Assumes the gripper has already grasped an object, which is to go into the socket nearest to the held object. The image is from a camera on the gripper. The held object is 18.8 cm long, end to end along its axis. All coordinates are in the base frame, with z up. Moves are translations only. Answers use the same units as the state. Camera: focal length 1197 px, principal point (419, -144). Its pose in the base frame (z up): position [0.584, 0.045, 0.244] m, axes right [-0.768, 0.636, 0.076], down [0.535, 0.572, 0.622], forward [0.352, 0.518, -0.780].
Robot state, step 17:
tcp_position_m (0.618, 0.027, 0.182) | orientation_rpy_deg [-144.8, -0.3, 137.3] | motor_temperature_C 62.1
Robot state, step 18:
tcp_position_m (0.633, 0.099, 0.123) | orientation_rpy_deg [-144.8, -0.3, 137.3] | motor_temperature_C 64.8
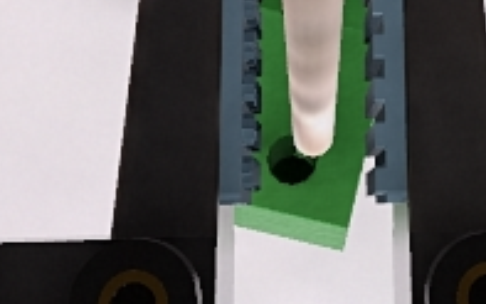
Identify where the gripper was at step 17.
(0.618, 0.027, 0.182)

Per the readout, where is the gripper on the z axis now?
0.123 m
